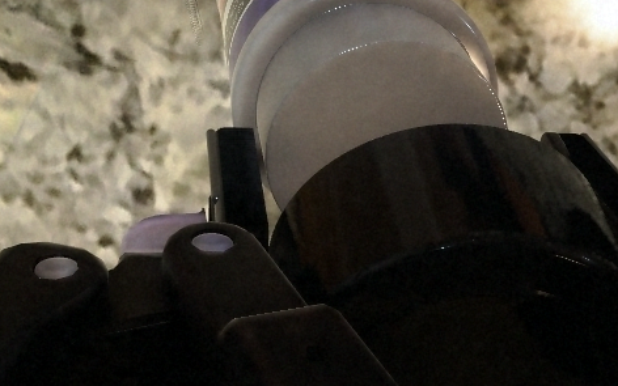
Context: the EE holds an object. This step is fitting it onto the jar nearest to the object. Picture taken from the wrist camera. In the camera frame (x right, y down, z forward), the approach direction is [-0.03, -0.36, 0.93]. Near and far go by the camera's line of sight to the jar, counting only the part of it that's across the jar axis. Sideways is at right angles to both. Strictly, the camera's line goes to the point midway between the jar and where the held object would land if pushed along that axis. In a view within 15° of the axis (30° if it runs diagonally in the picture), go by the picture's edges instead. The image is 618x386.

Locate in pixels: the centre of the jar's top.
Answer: (387, 155)
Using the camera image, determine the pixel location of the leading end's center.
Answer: (433, 258)
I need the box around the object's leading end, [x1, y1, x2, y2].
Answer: [267, 122, 602, 372]
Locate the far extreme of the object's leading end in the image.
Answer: (482, 361)
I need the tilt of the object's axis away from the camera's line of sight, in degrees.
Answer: 44.5°
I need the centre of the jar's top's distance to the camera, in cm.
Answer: 16.7 cm
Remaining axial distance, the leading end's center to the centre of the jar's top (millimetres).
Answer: 27.5 mm
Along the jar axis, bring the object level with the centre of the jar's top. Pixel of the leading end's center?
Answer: (392, 166)
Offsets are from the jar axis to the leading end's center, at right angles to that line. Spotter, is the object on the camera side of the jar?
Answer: No
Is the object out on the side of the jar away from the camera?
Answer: Yes
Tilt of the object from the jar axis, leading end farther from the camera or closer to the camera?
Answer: closer
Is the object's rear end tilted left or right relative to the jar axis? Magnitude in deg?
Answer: left, 5.5°
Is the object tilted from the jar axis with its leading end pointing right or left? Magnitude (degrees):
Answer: right, 5.5°
